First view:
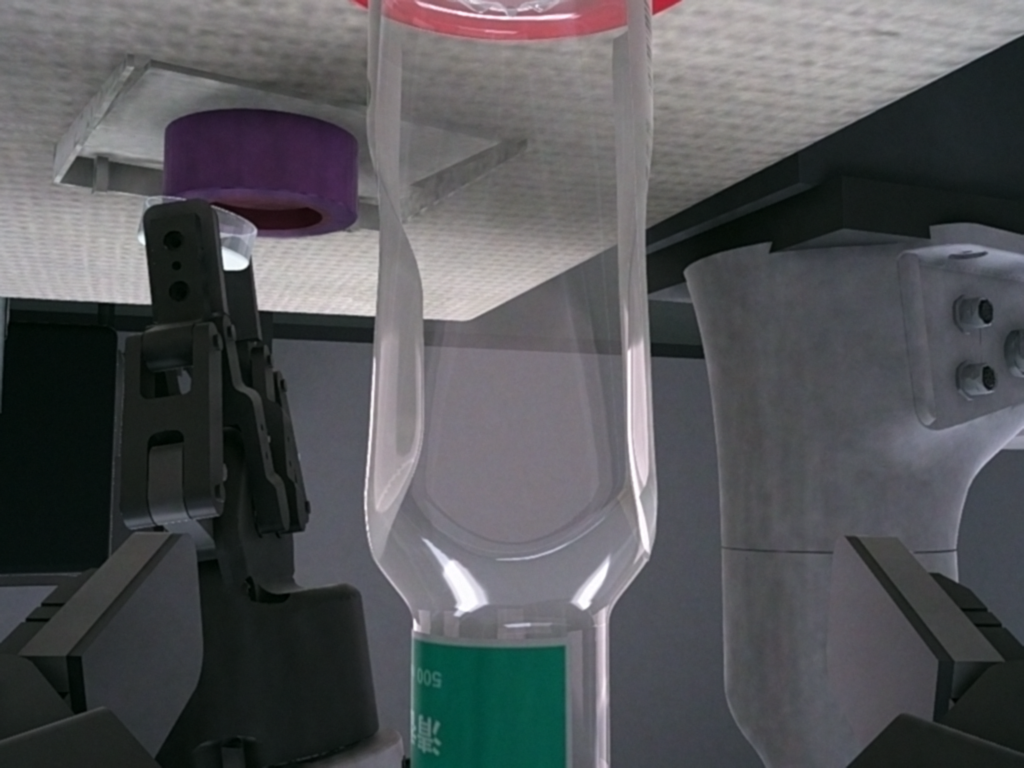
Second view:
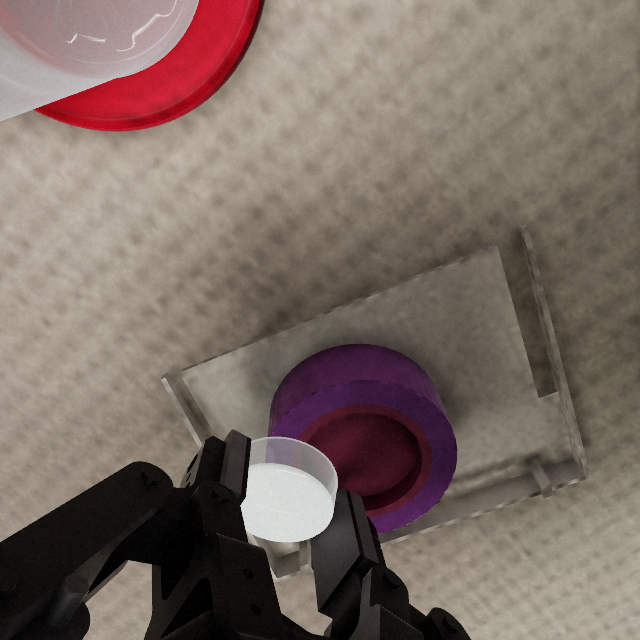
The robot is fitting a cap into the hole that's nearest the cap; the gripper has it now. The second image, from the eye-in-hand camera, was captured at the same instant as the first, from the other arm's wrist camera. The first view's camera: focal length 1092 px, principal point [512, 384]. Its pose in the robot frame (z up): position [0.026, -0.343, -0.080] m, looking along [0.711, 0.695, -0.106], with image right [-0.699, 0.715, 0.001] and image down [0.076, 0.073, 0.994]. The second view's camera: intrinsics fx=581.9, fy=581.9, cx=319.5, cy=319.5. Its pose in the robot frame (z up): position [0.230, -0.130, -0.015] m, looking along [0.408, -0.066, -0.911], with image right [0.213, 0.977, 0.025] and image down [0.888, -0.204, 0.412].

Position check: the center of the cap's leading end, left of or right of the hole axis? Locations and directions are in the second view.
Left

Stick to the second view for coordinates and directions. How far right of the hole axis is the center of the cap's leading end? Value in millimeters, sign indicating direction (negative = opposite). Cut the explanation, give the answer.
-27.4

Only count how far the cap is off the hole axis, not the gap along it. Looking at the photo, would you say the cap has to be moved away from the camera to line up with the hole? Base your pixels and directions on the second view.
Yes

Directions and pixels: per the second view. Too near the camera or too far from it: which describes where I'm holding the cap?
Too near the camera.

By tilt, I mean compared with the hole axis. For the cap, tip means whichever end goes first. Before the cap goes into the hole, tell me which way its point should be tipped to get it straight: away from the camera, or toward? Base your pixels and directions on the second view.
Away

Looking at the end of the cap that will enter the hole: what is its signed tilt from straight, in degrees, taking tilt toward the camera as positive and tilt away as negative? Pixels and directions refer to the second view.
8°

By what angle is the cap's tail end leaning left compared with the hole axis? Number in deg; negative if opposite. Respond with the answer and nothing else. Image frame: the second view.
+9

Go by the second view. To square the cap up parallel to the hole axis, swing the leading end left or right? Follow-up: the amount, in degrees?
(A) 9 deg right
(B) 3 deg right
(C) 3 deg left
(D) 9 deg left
D
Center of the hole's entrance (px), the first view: [261, 215]
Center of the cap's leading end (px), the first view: [201, 216]
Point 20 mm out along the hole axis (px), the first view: [260, 270]
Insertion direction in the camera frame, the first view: [0.00, -0.99, 0.11]
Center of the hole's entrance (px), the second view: [361, 464]
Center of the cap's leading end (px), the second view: [283, 476]
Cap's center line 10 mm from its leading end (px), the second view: [278, 500]
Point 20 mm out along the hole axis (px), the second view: [367, 503]
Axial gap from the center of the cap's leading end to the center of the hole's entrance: 6.6 mm
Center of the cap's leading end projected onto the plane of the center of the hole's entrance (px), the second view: [284, 464]
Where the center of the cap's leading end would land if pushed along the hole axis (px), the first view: [202, 197]

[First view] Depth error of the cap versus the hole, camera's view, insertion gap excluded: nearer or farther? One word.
nearer

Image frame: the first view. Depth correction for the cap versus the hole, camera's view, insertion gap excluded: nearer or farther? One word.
farther

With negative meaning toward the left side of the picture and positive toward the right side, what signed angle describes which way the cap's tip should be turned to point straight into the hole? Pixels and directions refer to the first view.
-12°
